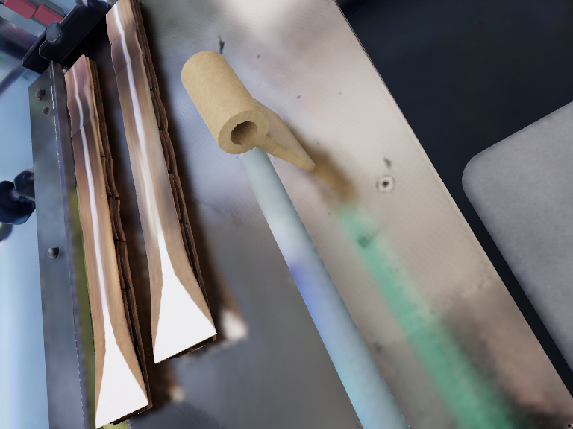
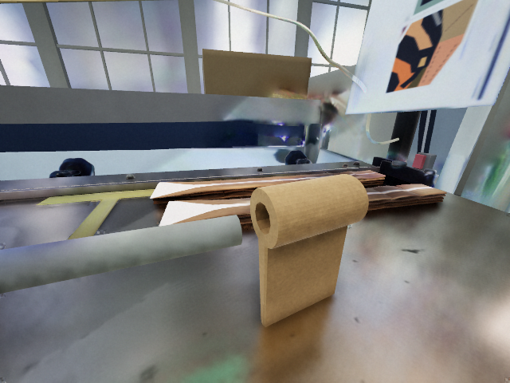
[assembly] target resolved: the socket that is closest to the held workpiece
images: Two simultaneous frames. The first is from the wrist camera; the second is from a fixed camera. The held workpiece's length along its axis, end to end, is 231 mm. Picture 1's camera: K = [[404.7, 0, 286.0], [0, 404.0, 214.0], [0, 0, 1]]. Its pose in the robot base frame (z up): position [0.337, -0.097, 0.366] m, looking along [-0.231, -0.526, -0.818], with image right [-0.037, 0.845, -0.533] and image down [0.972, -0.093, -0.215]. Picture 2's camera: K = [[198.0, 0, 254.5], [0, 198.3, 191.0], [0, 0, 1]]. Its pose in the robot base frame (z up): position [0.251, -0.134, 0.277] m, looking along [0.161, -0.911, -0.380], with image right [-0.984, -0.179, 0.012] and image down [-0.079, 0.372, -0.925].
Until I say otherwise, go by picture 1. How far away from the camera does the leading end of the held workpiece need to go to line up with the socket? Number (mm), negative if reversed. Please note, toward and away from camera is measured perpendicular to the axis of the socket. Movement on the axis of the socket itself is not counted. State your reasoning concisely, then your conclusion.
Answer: Picture 1: leading end at [253, 158], socket at [244, 133]
Picture 2: leading end at [237, 230], socket at [262, 218]
Let g be the gap along the axis, d the offset away from picture 1's camera, and s the offset to the right in picture 1
s ≈ -2.6 mm
In picture 1 it looks 11.5 mm out along the axis: 0.74 g + 0.67 d + 0.01 s = 11.5
In picture 2 it looks 2.5 mm across the axis (down is positive): 0.62 d + 0.79 s = 2.5
Solving: g = 8.9 mm, d = 7.3 mm
Answer: -7.3

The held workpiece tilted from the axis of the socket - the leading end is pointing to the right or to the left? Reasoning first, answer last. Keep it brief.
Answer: Leading end at [253, 158]
50 mm back along its center line: [298, 249]
If it were straight, that would be at [307, 243]
The difference has a component of 11.0 px to the left
At about 2.56 px/mm, that's 11.0 / 2.56 = 4.3 mm
Its tail end leans asin(4.3 / 50) = 5° that way, so its leading end points to the right
Answer: Right
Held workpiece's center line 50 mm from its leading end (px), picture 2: [95, 255]
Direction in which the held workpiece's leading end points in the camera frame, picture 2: [0.94, -0.10, 0.34]
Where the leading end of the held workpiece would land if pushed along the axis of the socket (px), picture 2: [256, 225]
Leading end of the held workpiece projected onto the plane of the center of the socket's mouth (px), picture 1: [245, 145]
